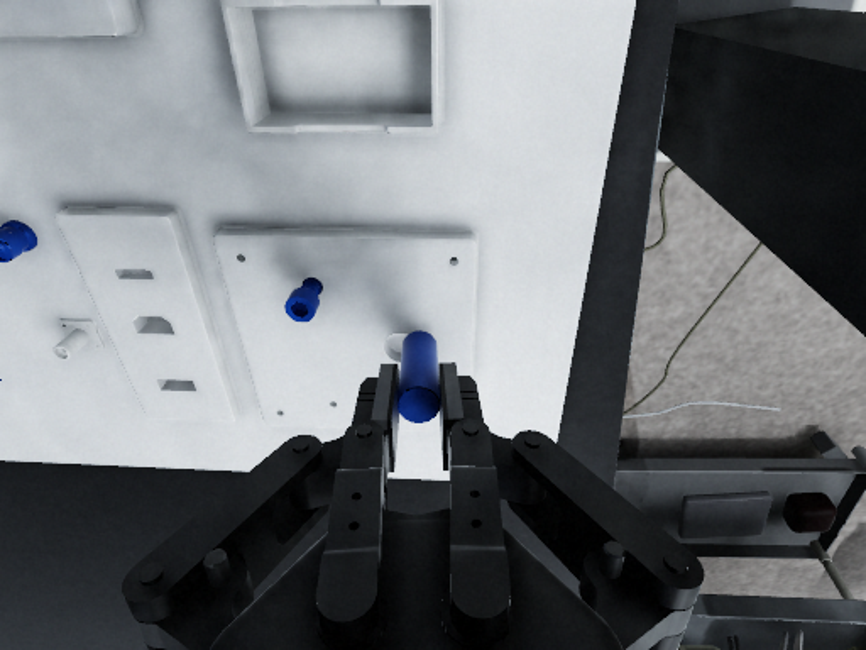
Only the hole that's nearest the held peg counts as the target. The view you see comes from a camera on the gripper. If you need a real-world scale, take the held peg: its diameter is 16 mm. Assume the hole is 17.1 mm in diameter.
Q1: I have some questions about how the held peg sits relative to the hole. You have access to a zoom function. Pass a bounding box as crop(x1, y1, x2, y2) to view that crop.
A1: crop(310, 270, 510, 470)
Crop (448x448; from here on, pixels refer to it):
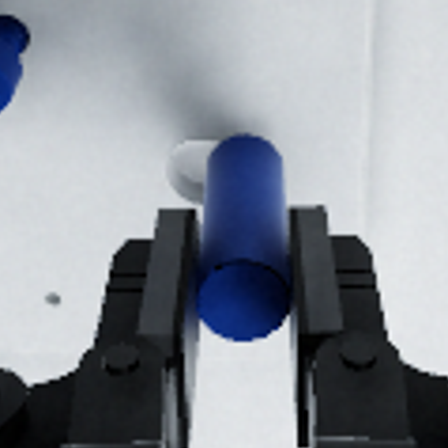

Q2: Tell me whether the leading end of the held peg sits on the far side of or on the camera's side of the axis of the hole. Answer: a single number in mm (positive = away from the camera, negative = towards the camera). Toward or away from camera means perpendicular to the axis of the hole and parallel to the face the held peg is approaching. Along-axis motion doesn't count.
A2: -5.4

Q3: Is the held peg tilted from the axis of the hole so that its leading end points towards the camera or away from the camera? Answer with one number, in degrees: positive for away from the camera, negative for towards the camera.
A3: 11

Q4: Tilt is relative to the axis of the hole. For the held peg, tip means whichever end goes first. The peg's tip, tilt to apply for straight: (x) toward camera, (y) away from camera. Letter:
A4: x

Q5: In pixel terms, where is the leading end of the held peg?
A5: (245, 168)

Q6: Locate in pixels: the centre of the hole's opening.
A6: (206, 173)

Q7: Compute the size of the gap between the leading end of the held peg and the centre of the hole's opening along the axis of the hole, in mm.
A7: 3.3

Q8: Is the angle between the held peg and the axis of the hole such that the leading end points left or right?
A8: Left

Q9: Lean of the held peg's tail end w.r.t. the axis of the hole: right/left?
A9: Right

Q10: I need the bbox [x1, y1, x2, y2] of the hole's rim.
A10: [165, 140, 246, 205]

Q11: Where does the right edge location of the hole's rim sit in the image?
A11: (246, 180)

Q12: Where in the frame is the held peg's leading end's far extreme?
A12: (239, 203)
